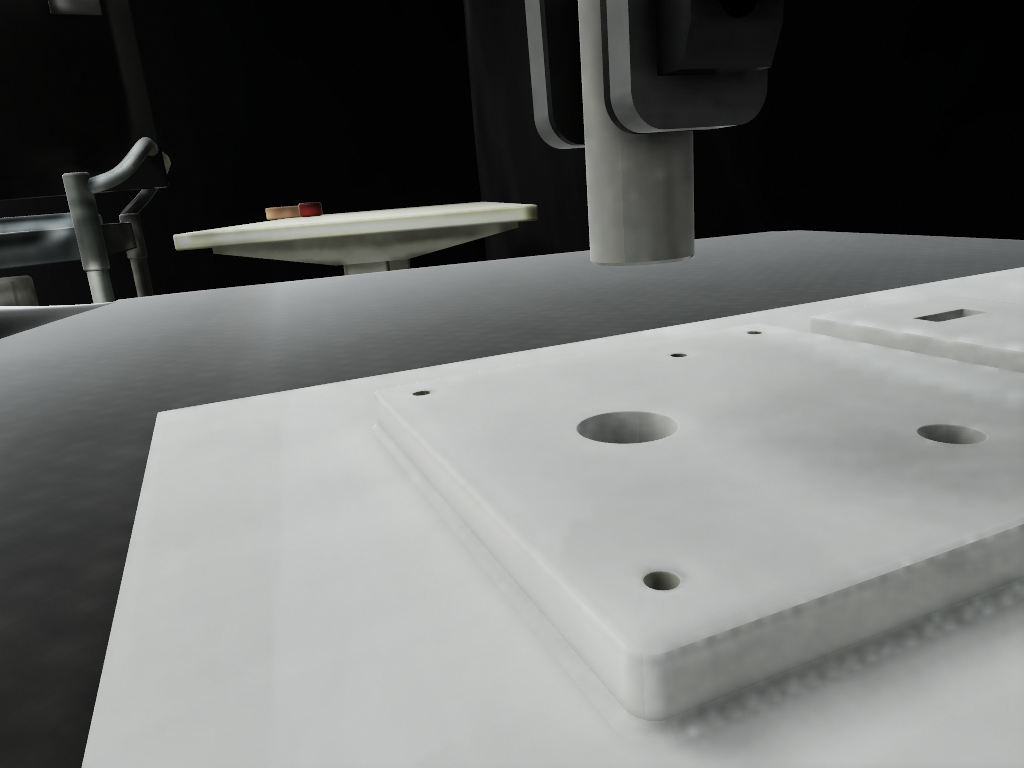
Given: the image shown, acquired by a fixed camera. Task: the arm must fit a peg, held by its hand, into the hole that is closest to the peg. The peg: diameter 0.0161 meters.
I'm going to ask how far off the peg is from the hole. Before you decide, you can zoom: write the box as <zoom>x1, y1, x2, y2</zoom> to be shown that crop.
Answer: <zoom>410, 70, 890, 550</zoom>
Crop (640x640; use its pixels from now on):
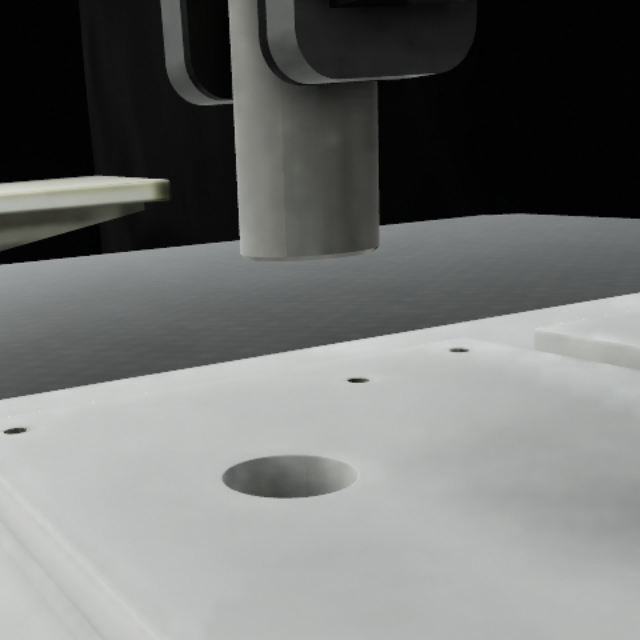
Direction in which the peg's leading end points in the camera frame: [0.08, 0.97, 0.25]
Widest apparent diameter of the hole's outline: 134 px
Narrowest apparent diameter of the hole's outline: 43 px
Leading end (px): (309, 253)
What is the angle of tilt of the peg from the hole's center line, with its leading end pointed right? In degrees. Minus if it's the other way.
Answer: 0
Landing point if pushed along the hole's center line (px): (316, 483)
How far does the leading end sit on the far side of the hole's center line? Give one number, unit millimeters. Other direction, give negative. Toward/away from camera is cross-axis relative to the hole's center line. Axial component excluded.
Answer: -3.6
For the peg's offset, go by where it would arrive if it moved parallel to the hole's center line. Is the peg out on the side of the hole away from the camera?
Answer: No
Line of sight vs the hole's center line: 71 deg
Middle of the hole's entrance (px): (289, 474)
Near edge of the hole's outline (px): (289, 497)
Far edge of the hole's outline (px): (289, 454)
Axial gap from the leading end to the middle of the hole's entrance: 28.6 mm
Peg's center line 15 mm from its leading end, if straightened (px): (305, 120)
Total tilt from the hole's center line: 0 deg
